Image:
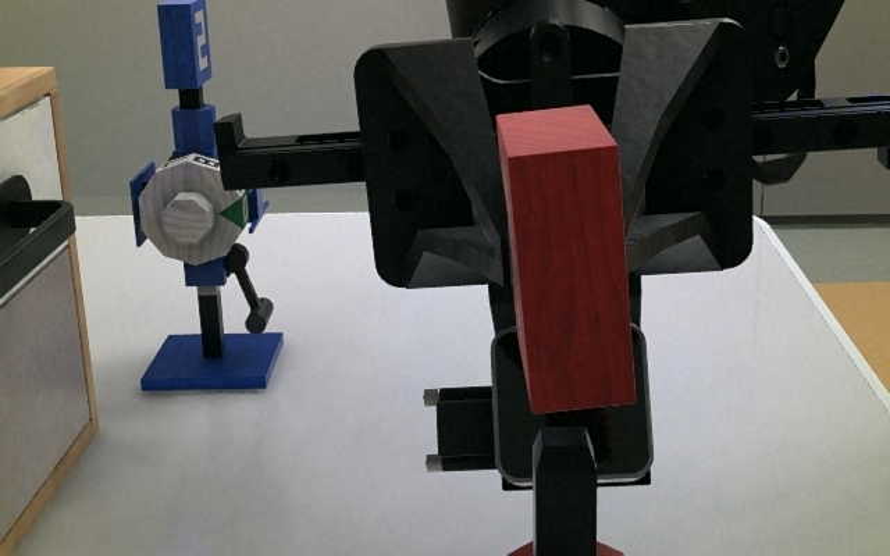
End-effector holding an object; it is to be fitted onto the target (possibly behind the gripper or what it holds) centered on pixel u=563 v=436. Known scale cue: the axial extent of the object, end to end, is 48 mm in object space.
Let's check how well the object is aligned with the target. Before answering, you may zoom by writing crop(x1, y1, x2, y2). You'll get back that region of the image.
crop(410, 170, 780, 540)
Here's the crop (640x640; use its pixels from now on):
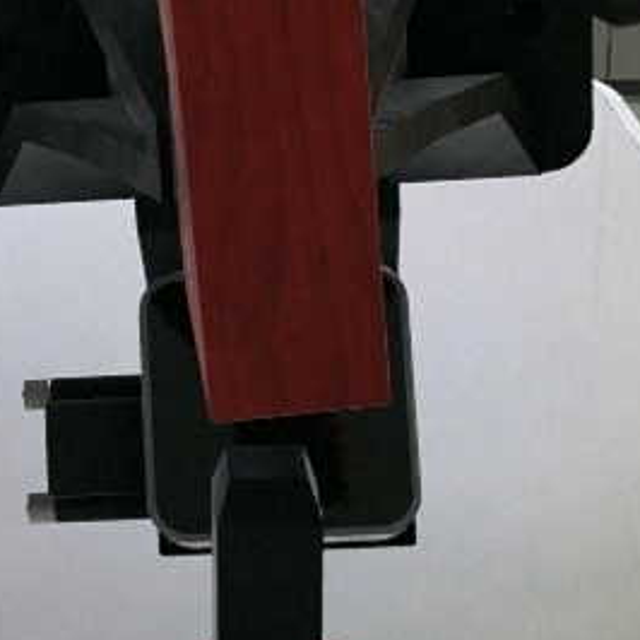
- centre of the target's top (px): [265, 461]
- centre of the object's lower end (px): [281, 344]
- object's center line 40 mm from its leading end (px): [251, 1]
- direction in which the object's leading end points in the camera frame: [0.11, 0.95, 0.30]
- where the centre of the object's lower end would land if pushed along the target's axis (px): [280, 441]

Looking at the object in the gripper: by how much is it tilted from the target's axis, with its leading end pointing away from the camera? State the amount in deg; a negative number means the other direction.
0

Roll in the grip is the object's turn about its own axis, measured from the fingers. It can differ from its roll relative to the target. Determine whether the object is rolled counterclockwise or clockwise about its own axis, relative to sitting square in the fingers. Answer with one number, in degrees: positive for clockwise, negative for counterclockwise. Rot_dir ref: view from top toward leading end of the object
-5

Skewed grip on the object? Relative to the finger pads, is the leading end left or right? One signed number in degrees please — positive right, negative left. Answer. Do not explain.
1

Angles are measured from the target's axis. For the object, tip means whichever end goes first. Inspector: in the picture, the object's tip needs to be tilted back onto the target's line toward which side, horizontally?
Left

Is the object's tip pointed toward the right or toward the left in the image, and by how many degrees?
Toward the right, 5°

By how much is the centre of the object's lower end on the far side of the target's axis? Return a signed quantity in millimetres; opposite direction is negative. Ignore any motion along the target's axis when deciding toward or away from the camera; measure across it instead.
5.3

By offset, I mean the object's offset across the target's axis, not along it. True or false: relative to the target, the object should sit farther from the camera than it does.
False

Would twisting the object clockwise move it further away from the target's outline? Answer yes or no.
No

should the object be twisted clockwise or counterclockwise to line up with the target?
clockwise

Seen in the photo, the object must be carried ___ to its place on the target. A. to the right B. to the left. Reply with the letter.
B
